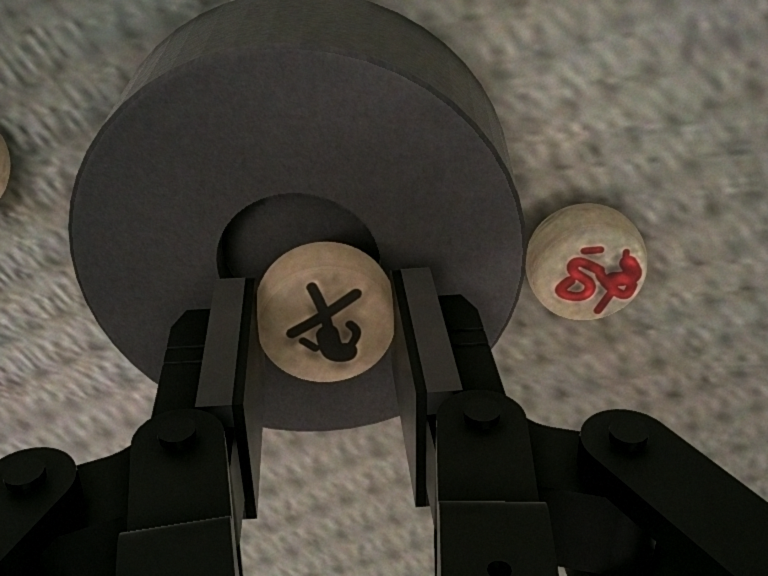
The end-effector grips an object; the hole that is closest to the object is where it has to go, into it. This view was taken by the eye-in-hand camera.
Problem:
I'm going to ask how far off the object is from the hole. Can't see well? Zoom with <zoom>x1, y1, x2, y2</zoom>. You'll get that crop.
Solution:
<zoom>140, 40, 490, 390</zoom>
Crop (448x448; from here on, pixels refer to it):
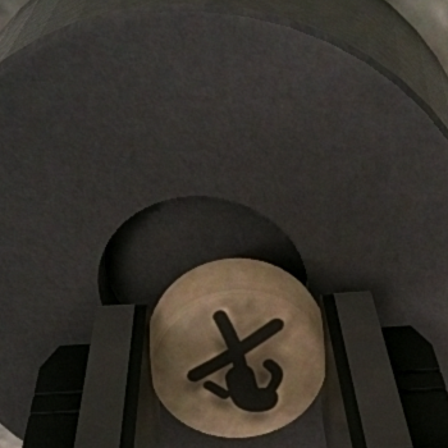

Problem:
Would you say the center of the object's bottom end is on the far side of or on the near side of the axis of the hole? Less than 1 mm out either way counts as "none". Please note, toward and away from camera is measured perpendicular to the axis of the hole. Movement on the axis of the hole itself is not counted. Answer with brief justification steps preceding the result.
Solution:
Leading end at (236, 328), hole at (203, 288)
Gap along the axis ≈ 4.1 mm
Pushed straight in, it lands at (238, 311)
Its miss has a component of 18.5 px to the far side
Scale that way ≈ 5.81 px/mm
Offset = 18.5 / 5.81 = 3.2 mm
=> far side

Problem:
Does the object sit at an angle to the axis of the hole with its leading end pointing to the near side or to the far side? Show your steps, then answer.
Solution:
Leading end at (236, 328)
10 mm back along its center line: (238, 367)
If it were straight, that would be at (232, 370)
The difference has a component of 3.2 px to the near side
At about 5.97 px/mm, that's 3.2 / 5.97 = 0.5 mm
Its back end leans asin(0.5 / 10) = 3° that way, so its leading end points to the far side
=> far side

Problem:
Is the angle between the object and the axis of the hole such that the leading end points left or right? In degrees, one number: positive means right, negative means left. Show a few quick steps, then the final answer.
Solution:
Leading end at (236, 328)
10 mm back along its center line: (238, 367)
If it were straight, that would be at (232, 370)
The difference has a component of 6.0 px right
At about 7.46 px/mm, that's 6.0 / 7.46 = 0.8 mm
Its back end leans asin(0.8 / 10) = 5° that way, so its leading end points left
=> -5

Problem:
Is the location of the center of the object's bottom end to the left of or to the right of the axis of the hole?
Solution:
right

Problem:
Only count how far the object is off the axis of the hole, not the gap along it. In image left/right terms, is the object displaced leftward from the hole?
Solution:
No

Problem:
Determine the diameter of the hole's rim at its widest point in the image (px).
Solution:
211 px

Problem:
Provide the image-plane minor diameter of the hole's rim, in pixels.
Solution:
175 px

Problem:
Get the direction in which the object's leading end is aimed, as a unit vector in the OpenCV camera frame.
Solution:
[-0.08, -0.52, 0.85]

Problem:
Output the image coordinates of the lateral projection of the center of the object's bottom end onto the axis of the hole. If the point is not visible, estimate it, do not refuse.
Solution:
(200, 305)
